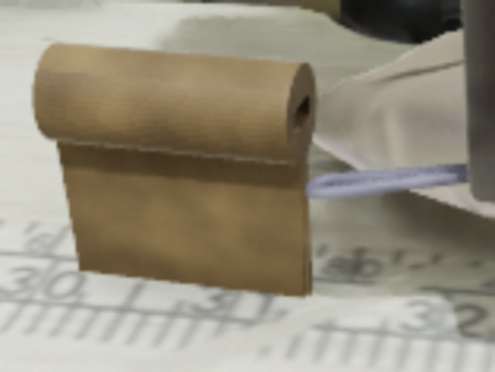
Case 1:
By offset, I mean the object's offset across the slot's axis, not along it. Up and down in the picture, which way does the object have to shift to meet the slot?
Up
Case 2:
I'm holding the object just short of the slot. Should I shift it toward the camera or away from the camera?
I should shift it away from the camera.
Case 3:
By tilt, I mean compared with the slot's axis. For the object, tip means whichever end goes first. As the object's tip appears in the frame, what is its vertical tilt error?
Tip tilted down
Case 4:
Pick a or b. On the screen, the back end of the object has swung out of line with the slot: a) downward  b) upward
b
